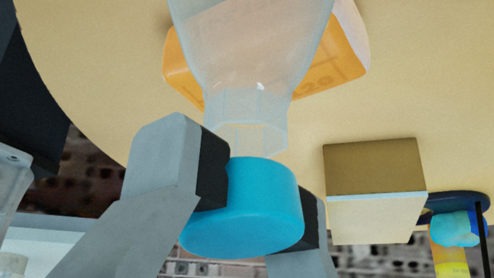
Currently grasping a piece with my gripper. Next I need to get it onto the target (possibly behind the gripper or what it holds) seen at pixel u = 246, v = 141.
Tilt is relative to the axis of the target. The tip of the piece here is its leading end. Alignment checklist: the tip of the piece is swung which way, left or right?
left

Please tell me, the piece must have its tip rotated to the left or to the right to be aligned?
To the right.

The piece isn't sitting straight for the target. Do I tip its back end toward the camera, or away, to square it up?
Away

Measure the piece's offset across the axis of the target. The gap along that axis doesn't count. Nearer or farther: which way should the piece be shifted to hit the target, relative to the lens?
Farther

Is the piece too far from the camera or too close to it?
Too close to the camera, by 3.6 mm.

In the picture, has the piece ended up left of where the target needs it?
Yes

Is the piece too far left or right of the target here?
left
